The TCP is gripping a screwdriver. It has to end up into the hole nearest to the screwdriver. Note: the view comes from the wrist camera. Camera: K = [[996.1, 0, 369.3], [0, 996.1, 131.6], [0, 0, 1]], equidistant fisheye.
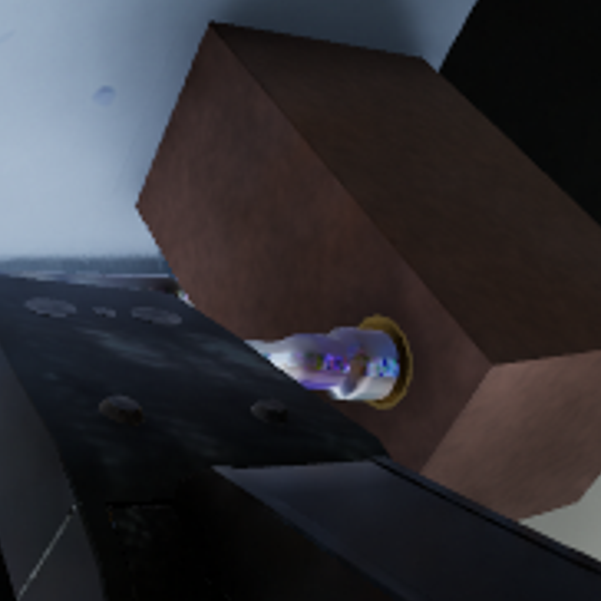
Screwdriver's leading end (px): [375, 365]
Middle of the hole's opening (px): [378, 362]
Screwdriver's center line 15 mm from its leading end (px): [291, 360]
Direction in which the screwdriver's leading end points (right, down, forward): [0.77, 0.18, 0.61]
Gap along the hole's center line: 2.5 mm
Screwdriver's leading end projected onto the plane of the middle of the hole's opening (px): [388, 364]
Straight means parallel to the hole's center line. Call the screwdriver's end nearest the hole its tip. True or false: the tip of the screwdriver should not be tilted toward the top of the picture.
False
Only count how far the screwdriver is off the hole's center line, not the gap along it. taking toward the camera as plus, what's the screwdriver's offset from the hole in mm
+2.0 mm
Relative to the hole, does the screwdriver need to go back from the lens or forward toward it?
Back from the lens, 2.0 mm.
